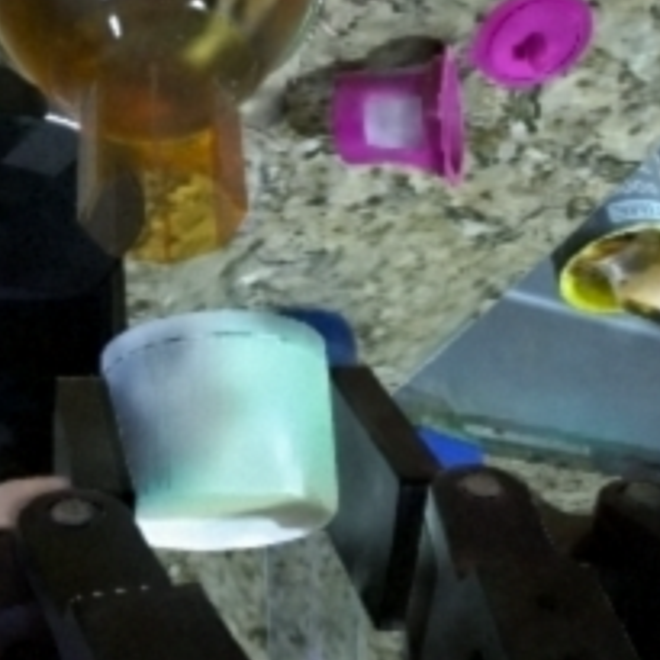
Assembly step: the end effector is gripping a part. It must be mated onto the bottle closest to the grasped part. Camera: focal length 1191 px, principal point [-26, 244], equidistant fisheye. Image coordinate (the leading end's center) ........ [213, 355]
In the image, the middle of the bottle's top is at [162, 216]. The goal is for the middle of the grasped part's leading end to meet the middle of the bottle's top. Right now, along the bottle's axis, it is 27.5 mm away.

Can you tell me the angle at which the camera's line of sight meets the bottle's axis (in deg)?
52 degrees
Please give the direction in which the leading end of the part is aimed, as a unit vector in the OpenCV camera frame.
[0.04, -0.88, 0.47]
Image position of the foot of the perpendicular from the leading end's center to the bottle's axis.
[167, 369]
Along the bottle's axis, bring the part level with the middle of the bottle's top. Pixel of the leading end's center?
[204, 201]
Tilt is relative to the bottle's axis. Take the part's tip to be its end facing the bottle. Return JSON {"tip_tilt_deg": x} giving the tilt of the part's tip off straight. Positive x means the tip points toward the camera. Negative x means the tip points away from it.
{"tip_tilt_deg": 8}
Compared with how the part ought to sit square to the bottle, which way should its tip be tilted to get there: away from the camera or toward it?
Away from the camera
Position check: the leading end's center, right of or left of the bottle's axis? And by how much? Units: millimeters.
Right, 6.6 mm
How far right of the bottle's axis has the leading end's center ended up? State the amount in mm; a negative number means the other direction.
6.6
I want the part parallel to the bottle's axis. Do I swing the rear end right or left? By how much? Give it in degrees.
0 degrees
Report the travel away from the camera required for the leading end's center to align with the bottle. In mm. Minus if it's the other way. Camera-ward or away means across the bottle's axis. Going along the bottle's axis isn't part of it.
3.2
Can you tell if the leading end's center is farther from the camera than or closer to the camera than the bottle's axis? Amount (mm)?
Closer, 3.2 mm
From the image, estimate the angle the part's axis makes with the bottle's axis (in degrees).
8 degrees
